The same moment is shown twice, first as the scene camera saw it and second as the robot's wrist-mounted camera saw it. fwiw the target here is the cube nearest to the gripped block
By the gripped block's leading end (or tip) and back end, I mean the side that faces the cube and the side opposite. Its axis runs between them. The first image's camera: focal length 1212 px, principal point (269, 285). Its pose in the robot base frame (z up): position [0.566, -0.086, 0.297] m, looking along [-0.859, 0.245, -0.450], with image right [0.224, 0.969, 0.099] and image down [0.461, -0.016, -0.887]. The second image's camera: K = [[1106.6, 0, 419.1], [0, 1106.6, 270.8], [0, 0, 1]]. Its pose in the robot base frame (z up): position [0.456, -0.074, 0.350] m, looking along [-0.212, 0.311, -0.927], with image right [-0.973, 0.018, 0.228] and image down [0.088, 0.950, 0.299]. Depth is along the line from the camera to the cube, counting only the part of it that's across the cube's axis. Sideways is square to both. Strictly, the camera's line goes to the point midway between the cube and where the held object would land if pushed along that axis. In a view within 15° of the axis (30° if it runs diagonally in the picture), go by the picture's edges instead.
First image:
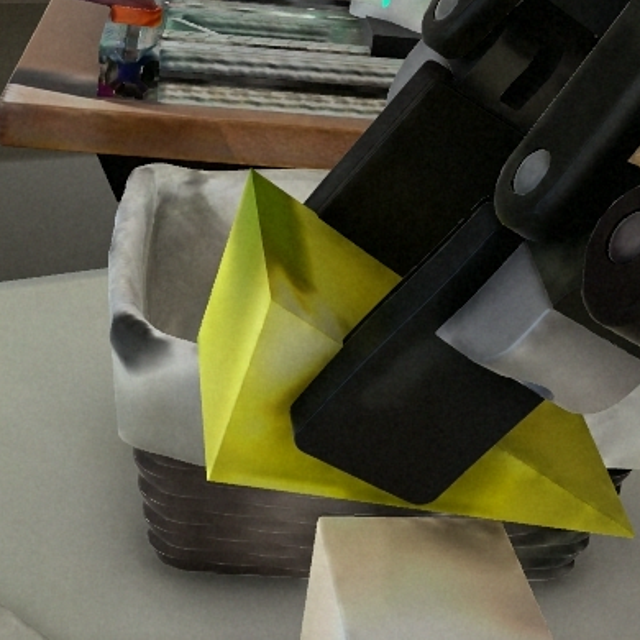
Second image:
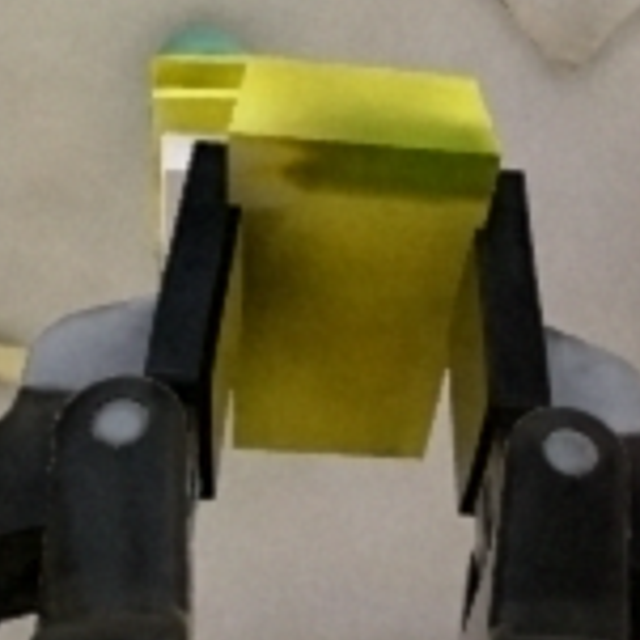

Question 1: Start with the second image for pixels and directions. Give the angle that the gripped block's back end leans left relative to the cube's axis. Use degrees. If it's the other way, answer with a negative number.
12

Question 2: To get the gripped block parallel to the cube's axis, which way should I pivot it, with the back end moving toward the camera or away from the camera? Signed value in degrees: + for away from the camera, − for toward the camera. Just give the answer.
-5

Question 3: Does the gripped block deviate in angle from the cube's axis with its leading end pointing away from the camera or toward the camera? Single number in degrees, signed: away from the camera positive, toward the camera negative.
-5

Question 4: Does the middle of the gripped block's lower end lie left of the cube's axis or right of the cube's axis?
Right

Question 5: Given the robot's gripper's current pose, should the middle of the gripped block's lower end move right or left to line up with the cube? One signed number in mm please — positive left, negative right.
11.1
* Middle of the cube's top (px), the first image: (431, 578)
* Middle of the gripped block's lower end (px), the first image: (409, 435)
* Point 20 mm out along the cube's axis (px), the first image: (456, 461)
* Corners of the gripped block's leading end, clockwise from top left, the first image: (197, 336), (571, 397), (633, 539), (207, 481)
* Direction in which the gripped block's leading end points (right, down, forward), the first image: [-0.27, 0.79, 0.55]
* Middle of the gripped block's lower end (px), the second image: (344, 275)
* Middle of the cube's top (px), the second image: (256, 263)
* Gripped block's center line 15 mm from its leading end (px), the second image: (344, 327)
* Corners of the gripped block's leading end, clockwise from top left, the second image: (249, 56), (475, 77), (423, 456), (232, 446)
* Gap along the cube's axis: 16.8 mm
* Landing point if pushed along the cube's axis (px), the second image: (326, 242)
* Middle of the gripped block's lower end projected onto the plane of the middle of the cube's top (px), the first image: (391, 530)
